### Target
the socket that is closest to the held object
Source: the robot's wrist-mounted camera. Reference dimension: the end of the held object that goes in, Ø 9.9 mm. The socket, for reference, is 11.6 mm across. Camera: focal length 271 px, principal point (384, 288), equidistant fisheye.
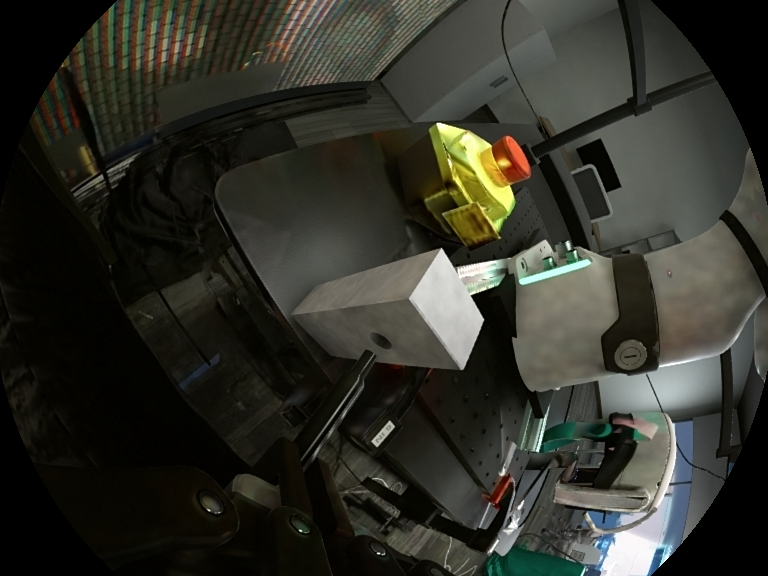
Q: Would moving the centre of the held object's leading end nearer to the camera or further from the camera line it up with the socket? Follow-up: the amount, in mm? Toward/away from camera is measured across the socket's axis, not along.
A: further, 8.6 mm

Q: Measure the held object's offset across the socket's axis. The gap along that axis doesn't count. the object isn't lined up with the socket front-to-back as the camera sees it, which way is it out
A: forward, toward the camera

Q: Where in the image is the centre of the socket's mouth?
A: (380, 341)

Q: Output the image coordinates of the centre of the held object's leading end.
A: (371, 354)

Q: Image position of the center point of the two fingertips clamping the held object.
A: (289, 467)

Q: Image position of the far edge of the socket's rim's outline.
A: (377, 345)

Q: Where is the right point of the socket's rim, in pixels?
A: (391, 348)

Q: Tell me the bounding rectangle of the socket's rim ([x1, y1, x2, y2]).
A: [369, 332, 392, 349]

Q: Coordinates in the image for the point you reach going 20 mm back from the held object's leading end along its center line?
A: (342, 395)

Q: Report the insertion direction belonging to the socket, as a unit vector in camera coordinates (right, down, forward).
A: [0.50, -0.66, 0.55]

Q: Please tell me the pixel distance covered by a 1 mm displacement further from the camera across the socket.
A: 0.9

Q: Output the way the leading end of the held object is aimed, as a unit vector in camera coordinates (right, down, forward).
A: [0.50, -0.67, 0.55]

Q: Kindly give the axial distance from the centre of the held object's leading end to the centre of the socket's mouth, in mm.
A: 10.9 mm

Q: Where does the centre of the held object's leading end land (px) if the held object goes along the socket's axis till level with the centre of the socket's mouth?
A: (384, 333)
